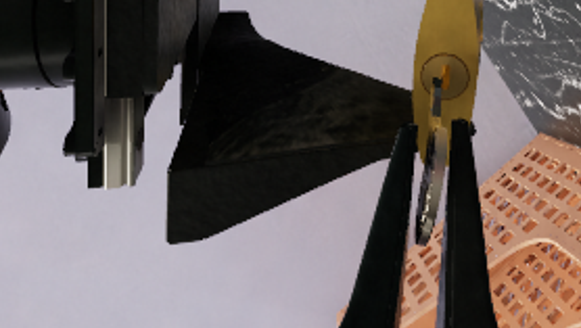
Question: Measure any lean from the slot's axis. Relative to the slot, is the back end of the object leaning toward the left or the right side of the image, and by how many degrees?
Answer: Toward the right side, 6 degrees
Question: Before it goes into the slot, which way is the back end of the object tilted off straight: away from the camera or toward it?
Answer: The back end is tilted 5° away from the camera.
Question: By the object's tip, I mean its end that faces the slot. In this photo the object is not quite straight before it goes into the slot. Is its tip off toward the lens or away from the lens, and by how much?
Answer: Toward the lens, 5°
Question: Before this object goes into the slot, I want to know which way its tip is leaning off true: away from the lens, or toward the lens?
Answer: Toward the lens
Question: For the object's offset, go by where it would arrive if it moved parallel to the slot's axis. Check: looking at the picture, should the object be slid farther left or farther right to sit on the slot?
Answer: Farther right
